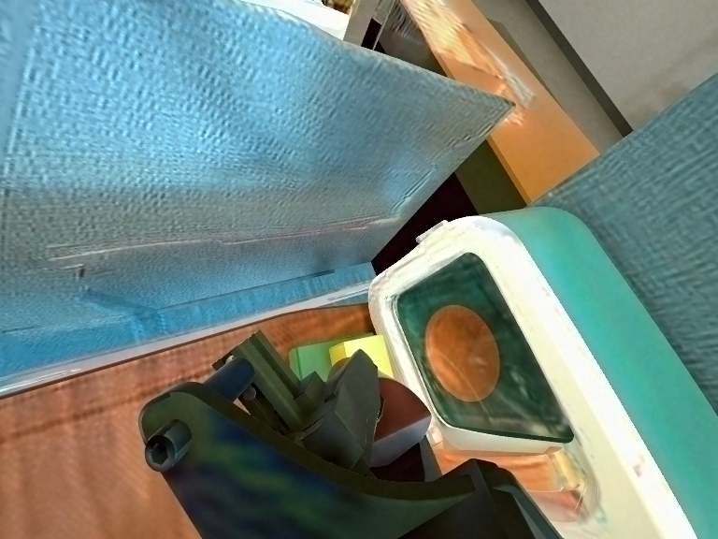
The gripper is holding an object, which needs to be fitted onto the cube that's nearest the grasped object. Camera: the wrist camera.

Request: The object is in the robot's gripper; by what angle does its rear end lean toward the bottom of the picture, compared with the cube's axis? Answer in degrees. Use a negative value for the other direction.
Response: 10.4

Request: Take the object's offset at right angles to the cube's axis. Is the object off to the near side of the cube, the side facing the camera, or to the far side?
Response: near

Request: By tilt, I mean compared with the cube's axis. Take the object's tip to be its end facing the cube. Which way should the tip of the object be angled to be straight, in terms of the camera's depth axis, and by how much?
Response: Toward the camera, 13.7°

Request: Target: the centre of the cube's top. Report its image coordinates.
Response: (369, 361)

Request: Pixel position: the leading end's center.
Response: (350, 381)

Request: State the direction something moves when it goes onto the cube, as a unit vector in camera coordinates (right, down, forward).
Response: [-0.40, 0.37, 0.84]

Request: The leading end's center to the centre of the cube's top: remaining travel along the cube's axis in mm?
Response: 4.6 mm

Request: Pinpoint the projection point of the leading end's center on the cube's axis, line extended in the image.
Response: (372, 360)

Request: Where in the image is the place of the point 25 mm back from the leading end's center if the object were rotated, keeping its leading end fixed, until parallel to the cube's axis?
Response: (369, 379)

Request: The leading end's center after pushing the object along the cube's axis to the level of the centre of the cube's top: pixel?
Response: (347, 381)
